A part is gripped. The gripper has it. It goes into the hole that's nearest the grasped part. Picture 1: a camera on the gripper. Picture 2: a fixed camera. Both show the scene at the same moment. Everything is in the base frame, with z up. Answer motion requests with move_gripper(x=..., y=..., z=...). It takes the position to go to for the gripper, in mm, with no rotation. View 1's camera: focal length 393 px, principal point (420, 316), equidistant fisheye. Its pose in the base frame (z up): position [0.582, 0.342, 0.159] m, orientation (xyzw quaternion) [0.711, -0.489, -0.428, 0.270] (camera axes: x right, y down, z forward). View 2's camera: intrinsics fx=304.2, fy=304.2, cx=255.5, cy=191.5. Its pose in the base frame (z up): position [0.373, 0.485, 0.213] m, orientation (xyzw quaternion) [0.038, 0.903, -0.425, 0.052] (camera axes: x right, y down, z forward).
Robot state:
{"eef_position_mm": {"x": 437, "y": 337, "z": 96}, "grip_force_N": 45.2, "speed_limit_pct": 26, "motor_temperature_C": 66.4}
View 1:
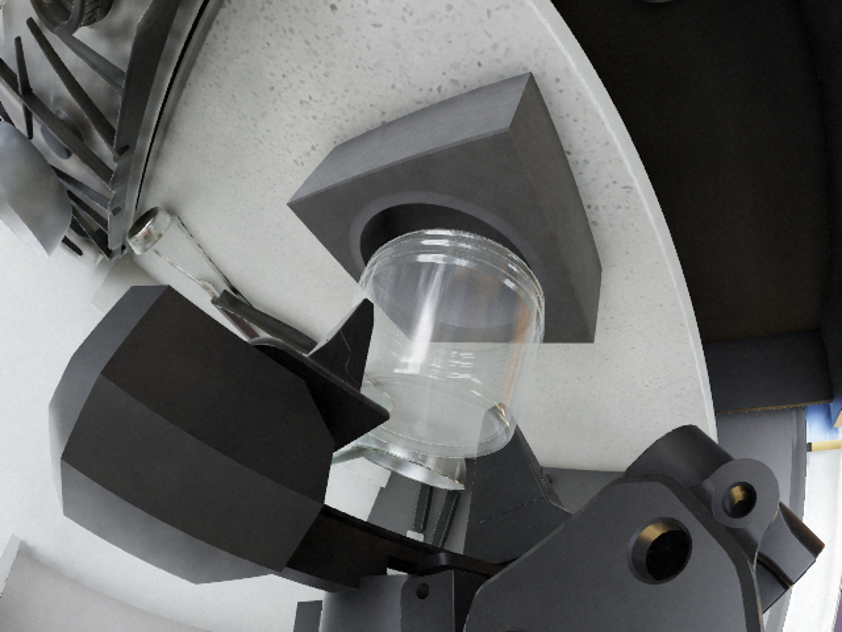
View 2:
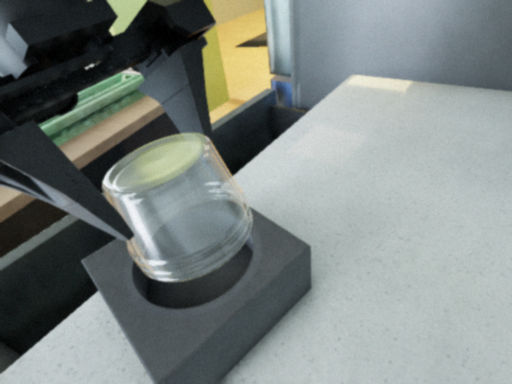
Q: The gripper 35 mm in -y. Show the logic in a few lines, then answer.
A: Now at {"x": 437, "y": 337, "z": 96}
Move by {"x": 0, "y": -35, "z": 0}
x: 437 + 0 = 437
y: 337 - 35 = 302
z: 96 + 0 = 96
=> move_gripper(x=437, y=302, z=96)

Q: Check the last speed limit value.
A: 26%

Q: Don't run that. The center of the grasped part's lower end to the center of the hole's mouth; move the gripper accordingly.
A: move_gripper(x=441, y=345, z=88)
